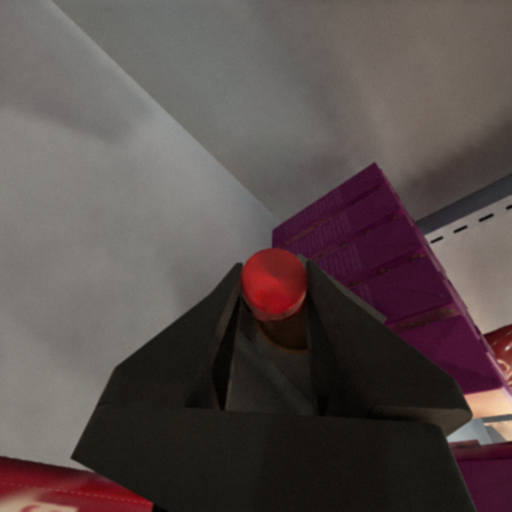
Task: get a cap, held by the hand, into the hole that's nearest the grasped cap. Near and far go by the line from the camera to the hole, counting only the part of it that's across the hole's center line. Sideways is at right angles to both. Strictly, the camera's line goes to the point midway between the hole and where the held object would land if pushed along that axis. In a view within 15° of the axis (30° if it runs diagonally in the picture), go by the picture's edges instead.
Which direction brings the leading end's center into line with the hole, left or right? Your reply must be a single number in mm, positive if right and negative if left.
13.8
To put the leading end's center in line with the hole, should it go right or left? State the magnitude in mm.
Right, 13.8 mm
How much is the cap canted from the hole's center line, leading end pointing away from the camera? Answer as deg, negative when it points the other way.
27
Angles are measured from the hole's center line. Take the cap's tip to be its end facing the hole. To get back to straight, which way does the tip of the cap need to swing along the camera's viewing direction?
Toward the camera
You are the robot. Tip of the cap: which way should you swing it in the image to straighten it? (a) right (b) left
b
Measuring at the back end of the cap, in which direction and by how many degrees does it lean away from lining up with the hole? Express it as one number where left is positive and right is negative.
+3°
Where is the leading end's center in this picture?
(273, 290)
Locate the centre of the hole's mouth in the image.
(290, 316)
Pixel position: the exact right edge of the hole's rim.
(324, 332)
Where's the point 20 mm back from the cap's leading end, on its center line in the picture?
(273, 278)
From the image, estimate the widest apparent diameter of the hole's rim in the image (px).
72 px
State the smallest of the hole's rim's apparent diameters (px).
57 px
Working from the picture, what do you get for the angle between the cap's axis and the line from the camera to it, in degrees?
15 degrees
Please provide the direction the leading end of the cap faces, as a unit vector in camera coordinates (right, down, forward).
[0.05, 0.37, 0.93]
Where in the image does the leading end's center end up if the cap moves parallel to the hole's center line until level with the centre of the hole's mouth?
(266, 309)
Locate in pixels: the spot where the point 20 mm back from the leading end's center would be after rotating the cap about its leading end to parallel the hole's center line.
(283, 263)
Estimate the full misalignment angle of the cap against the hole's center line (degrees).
27 degrees
